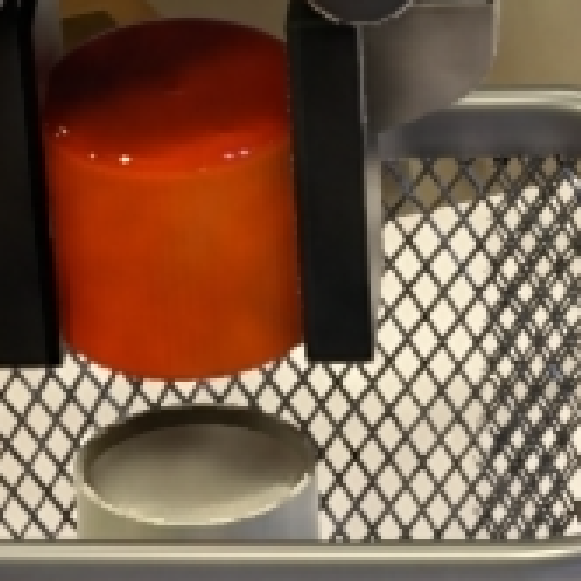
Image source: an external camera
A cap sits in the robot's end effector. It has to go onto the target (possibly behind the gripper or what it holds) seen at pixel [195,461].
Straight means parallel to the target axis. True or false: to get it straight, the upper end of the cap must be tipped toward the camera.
False
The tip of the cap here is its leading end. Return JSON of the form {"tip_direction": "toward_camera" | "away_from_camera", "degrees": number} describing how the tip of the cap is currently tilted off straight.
{"tip_direction": "away_from_camera", "degrees": 6.2}
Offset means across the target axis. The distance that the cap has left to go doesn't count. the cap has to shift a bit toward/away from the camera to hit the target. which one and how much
toward, 4.1 mm
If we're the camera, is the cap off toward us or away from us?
away from us
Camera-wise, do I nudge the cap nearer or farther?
nearer
